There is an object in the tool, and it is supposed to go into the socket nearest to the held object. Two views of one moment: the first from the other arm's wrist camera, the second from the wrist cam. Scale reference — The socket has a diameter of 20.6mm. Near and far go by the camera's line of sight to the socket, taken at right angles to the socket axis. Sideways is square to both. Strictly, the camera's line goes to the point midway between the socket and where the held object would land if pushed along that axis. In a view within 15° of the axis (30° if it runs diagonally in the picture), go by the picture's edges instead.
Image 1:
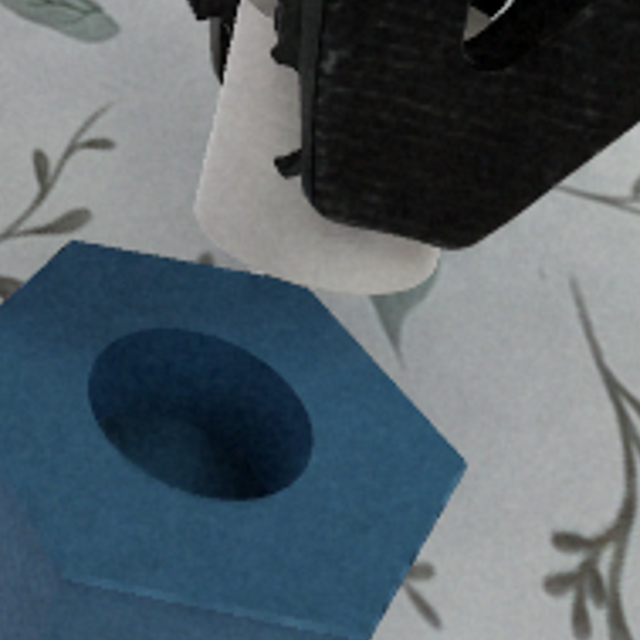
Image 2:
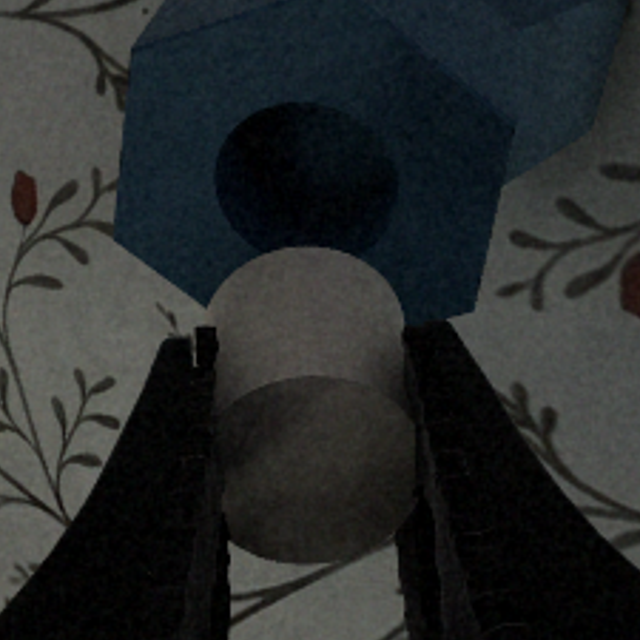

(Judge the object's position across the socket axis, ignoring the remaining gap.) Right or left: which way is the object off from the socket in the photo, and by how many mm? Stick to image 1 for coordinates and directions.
Right, 3.3 mm

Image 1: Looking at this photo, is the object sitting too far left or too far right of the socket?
It's sitting too far right.

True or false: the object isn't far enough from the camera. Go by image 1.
False

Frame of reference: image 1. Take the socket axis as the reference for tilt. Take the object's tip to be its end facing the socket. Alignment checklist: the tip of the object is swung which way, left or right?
right

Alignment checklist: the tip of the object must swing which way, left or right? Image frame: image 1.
left

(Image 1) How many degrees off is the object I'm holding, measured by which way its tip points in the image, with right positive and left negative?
6.0°

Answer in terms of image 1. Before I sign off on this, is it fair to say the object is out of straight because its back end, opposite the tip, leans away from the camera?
Yes
